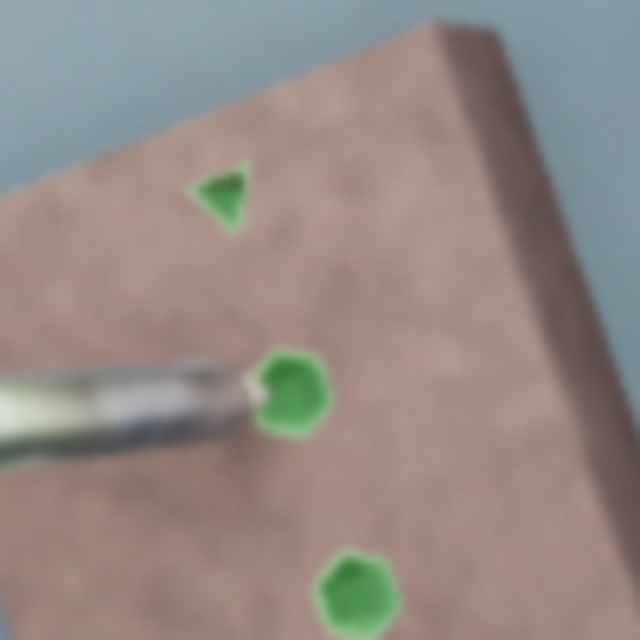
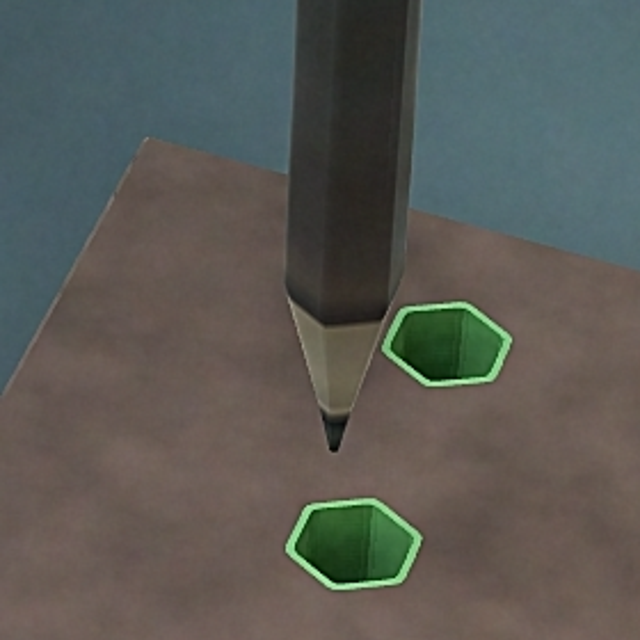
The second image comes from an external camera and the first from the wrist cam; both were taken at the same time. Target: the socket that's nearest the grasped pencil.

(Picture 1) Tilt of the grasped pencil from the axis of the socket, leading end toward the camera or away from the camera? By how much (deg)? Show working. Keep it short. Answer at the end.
If it were straight, the grasped pencil would be seen about 23° from end-on
It's seen about 22° from end-on
Its back end leans 23 - 22 = 1° toward the camera, so its leading end points away from the camera
Answer: Away, 1 degree
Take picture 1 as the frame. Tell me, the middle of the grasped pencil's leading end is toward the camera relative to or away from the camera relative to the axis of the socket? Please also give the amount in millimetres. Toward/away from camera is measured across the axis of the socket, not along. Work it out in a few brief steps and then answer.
Picture 1: leading end at (275, 392), socket at (290, 393)
Picture 2: leading end at (334, 449), socket at (354, 543)
Let g be the gap along the axis, d the offset away from picture 1's camera, and s the offset downward in picture 1
s ≈ -0.2 mm
In picture 1 it looks 1.3 mm out along the axis: 0.38 g + 0.93 d = 1.3
In picture 2 it looks 5.8 mm out along the axis: 0.69 g - 0.33 d + 0.64 s = 5.8
Solving: g = 7.7 mm, d = -1.8 mm
Answer: Toward, 1.8 mm
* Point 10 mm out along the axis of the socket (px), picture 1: (248, 398)
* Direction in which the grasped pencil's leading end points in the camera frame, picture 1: [0.40, 0.10, 0.91]
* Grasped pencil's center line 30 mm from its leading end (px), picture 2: (354, 88)
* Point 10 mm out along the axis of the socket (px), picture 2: (362, 433)
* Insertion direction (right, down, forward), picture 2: [-0.17, 0.66, 0.73]
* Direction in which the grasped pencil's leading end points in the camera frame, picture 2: [-0.16, 0.66, 0.73]
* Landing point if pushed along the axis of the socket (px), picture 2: (328, 534)
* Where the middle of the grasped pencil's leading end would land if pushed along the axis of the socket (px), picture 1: (307, 388)
